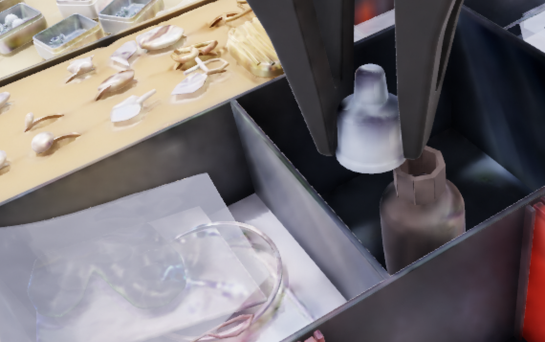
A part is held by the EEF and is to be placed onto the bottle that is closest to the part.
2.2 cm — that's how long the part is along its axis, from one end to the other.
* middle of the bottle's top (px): x=418, y=162
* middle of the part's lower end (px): x=371, y=154
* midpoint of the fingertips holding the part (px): x=375, y=147
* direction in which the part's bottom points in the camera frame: [0.05, 0.86, 0.51]
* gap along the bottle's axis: 6.4 mm
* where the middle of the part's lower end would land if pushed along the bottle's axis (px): x=373, y=174
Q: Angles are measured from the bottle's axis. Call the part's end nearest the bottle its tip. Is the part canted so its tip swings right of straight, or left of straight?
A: Left
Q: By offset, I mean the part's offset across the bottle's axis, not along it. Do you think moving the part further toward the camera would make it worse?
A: Yes
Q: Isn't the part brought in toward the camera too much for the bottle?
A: Yes
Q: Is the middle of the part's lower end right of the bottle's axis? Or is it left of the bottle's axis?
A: left
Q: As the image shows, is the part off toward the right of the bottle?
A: No
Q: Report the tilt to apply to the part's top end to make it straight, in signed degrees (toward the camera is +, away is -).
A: +11°
